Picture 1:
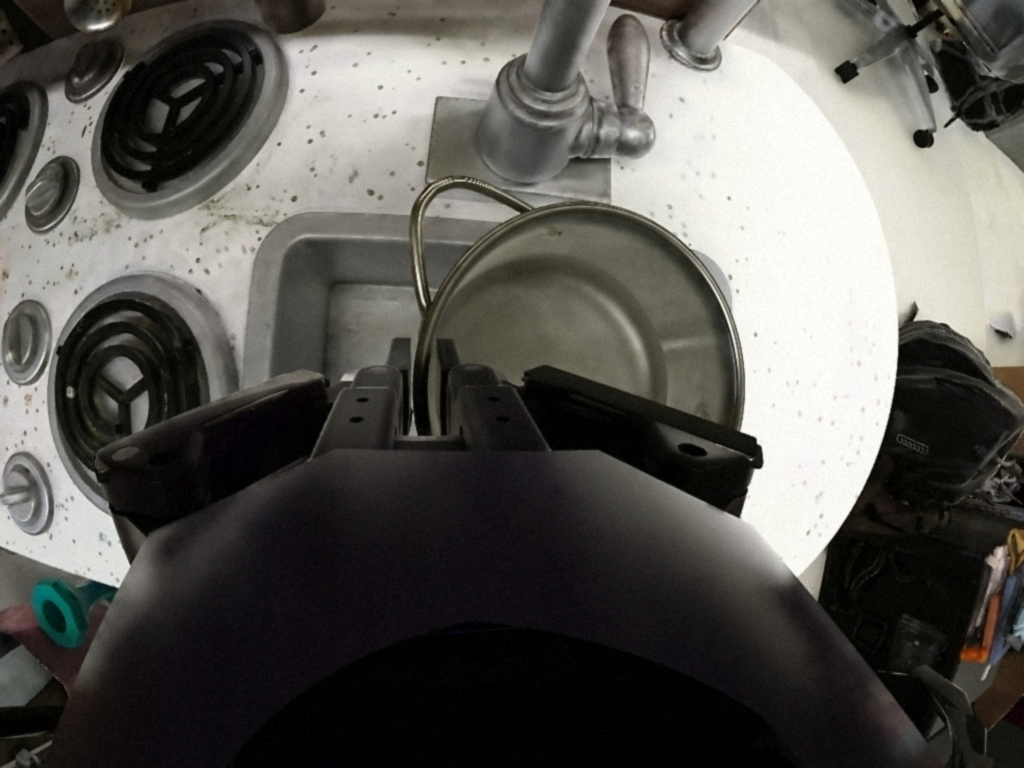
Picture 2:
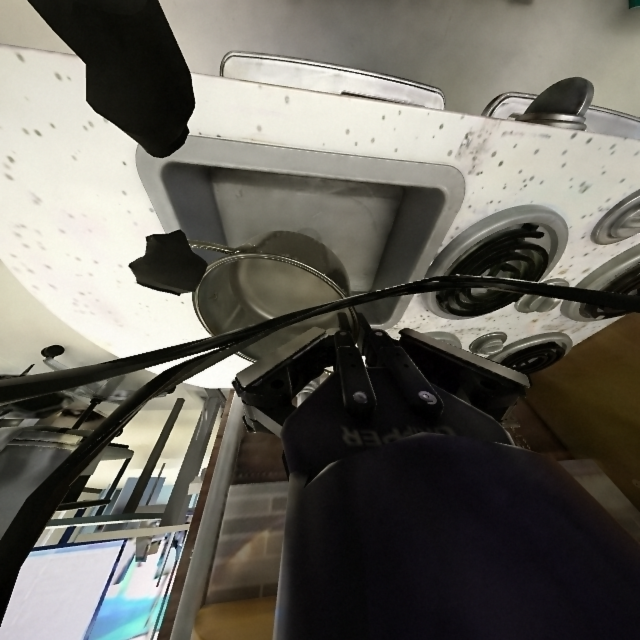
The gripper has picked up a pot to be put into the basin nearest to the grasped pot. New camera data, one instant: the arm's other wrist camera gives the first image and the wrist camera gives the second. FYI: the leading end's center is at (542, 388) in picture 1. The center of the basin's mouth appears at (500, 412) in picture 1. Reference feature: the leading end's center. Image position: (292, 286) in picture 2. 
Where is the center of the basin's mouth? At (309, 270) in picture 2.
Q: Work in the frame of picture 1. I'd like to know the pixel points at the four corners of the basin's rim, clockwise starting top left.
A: (283, 236), (713, 275), (693, 562), (270, 556)
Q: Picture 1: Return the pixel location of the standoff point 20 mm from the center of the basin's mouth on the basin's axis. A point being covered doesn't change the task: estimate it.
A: (506, 415)
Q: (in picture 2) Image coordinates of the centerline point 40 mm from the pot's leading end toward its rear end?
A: (283, 312)
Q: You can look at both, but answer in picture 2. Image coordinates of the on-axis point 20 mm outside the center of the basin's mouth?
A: (310, 281)
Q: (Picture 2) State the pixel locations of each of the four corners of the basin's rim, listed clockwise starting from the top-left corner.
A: (150, 158), (454, 188), (387, 325), (218, 322)
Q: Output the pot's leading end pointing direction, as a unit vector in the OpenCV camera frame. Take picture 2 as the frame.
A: [0.12, -0.70, 0.70]
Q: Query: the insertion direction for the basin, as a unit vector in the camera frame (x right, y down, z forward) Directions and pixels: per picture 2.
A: [-0.06, -0.70, 0.71]
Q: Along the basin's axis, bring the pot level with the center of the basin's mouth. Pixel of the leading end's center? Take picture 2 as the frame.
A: (293, 280)
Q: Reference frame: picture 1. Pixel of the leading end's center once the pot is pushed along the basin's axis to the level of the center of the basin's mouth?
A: (537, 388)
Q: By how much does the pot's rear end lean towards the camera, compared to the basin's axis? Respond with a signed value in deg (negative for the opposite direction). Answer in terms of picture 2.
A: -1
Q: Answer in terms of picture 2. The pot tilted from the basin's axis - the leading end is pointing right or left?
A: right
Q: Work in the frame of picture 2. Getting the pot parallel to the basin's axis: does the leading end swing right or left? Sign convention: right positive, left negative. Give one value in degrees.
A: -10
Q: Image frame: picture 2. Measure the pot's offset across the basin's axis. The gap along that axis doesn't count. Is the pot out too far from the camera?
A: Yes
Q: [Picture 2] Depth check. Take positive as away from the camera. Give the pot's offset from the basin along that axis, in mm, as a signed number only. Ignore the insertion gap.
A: +12.6
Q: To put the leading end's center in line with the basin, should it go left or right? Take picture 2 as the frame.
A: right
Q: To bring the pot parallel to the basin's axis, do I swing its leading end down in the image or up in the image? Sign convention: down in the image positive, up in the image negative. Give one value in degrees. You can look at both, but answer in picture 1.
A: -1
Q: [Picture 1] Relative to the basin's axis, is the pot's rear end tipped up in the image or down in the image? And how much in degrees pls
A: up, 1°
